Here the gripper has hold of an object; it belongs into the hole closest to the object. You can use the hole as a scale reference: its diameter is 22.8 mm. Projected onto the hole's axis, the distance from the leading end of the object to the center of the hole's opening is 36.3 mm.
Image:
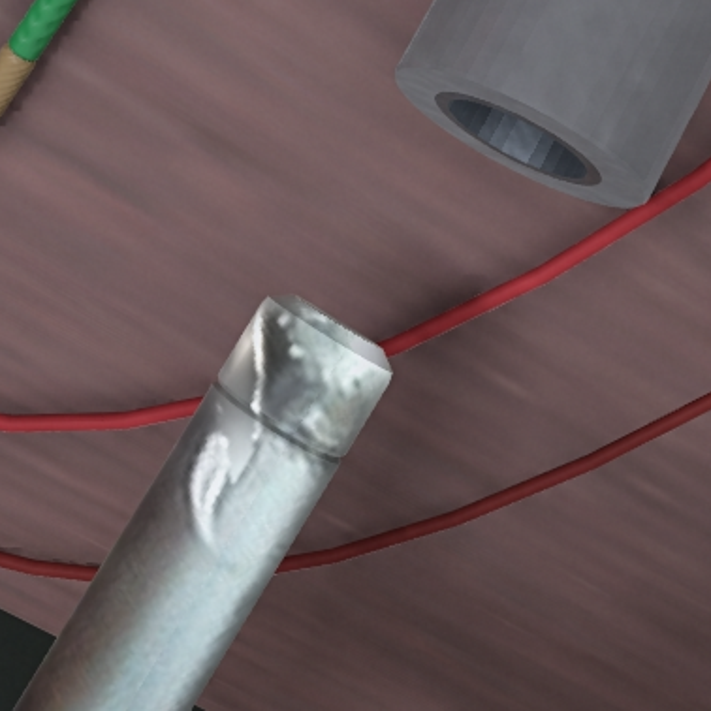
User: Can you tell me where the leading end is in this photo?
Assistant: [338, 321]
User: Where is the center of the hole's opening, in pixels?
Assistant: [516, 139]
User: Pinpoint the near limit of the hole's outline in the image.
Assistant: [527, 123]
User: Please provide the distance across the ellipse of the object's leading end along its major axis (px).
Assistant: 134 px
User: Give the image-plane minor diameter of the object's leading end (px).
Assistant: 5 px
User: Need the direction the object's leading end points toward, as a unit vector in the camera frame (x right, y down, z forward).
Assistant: [0.52, -0.85, 0.03]
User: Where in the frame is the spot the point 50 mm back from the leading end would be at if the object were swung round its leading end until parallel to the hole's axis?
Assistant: [165, 635]
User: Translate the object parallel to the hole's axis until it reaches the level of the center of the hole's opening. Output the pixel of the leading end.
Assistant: [455, 106]
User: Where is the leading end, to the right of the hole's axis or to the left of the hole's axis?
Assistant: Left
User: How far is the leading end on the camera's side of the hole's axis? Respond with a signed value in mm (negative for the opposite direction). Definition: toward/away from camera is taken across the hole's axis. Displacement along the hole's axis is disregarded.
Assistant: 1
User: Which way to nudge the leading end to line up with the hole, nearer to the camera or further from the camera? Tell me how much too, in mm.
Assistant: Further, 1 mm
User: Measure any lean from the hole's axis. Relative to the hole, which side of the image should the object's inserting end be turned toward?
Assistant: Left
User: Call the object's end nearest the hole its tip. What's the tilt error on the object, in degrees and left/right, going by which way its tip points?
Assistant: 3° right
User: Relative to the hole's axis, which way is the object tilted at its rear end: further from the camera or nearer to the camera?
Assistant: Further
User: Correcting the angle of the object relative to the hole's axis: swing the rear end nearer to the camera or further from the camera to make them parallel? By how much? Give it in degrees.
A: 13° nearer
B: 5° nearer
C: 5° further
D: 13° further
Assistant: B
